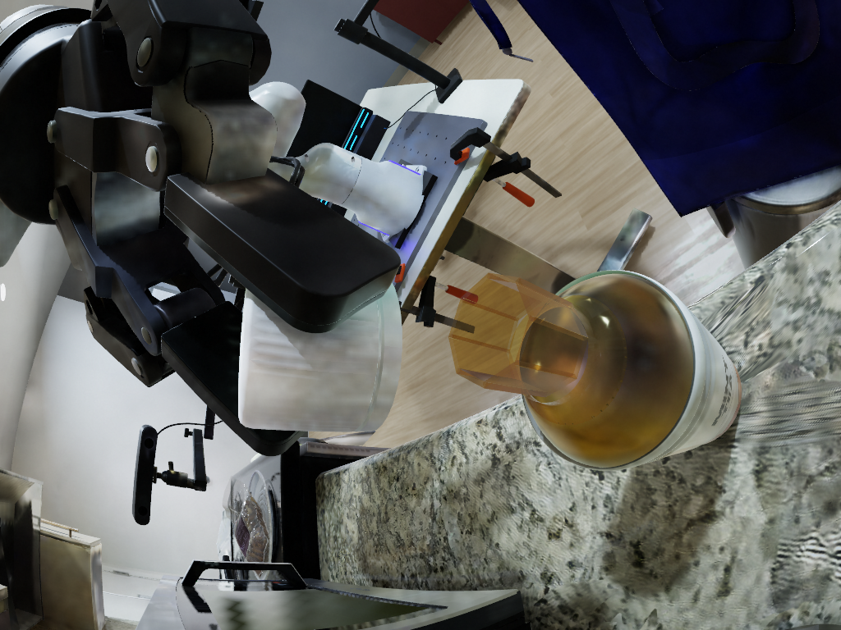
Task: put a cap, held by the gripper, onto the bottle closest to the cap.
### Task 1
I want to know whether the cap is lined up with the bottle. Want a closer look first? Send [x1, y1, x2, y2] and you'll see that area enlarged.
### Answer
[150, 160, 590, 600]
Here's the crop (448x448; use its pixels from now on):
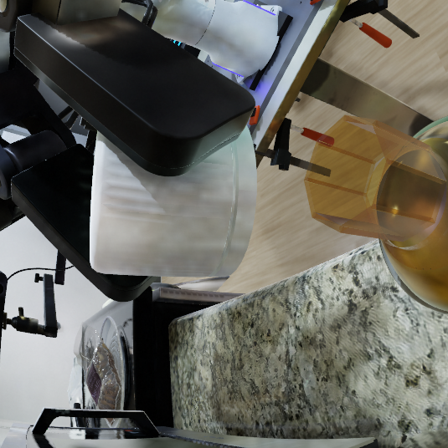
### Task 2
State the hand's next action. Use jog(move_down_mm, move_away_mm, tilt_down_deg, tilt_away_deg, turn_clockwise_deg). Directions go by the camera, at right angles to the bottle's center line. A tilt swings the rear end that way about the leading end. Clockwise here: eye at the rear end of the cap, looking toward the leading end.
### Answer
jog(-10.7, -5.0, -9, -5, 0)
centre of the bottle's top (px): x=343, y=171
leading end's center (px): x=222, y=194
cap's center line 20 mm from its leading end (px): x=118, y=187
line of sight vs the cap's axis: 70 deg
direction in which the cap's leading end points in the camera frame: [0.88, 0.10, 0.46]
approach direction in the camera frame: [0.81, 0.24, 0.54]
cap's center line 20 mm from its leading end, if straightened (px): x=122, y=171
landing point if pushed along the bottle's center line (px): x=317, y=214
